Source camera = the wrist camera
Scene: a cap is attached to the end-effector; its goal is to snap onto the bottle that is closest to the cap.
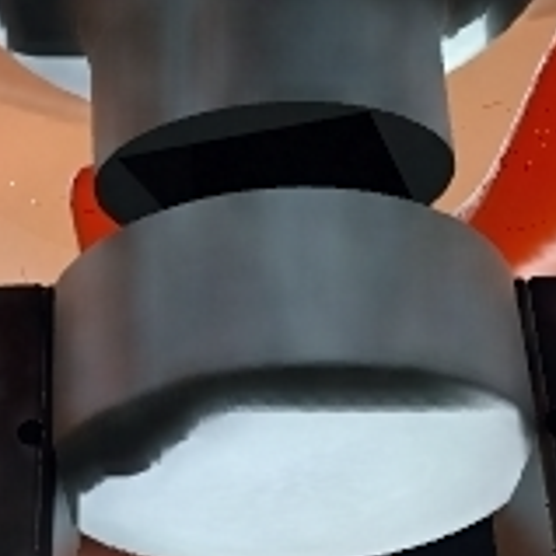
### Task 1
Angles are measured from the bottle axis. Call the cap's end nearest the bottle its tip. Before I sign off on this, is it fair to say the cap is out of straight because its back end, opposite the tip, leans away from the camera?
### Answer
No
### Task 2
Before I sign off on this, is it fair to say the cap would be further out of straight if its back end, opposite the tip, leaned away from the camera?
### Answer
No
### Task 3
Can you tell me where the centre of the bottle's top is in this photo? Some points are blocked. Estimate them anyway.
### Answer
[275, 186]
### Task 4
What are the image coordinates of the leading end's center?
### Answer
[280, 322]
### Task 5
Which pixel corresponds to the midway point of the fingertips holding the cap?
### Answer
[280, 329]
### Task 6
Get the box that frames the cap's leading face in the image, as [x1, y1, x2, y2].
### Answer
[45, 188, 514, 425]
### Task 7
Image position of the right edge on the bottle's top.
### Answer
[457, 172]
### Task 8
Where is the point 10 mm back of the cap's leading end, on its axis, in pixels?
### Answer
[288, 430]
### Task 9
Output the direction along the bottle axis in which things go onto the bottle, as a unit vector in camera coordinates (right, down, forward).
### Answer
[-0.07, -0.93, 0.35]
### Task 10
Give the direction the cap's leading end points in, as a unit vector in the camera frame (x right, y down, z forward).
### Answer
[-0.06, -0.85, 0.52]
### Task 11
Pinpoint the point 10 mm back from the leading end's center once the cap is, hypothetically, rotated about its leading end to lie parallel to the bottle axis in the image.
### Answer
[289, 438]
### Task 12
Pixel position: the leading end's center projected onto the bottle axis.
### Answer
[285, 315]
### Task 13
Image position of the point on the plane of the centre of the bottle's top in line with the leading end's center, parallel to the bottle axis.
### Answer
[270, 193]
